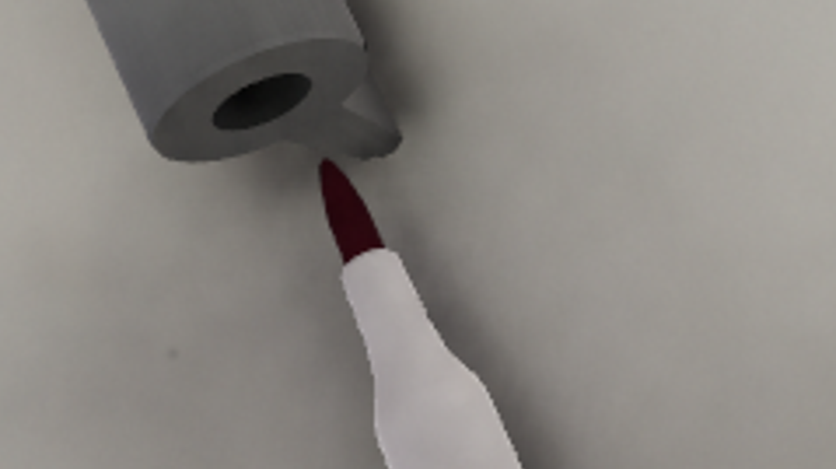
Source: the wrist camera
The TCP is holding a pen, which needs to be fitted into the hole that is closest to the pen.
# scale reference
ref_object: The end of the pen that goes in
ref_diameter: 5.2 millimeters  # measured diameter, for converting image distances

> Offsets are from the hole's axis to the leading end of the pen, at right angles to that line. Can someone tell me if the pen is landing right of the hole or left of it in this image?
It's landing right of it.
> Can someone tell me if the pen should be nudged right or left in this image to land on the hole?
It should be nudged left.
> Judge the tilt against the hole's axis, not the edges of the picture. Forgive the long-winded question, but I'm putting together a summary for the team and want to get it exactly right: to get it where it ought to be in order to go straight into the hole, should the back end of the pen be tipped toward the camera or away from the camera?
Away
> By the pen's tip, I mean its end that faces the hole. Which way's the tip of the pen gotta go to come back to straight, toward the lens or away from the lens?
Toward
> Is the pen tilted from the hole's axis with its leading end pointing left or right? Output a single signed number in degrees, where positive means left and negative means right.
-2
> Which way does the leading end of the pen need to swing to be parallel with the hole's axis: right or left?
Left
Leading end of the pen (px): (323, 158)
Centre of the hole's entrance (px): (262, 102)
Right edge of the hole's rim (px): (311, 80)
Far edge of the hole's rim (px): (271, 120)
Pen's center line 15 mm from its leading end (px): (396, 330)
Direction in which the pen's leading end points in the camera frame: [-0.40, -0.88, 0.25]
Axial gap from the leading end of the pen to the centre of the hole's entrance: 6 mm
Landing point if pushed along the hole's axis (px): (292, 92)
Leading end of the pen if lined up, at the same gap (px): (293, 169)
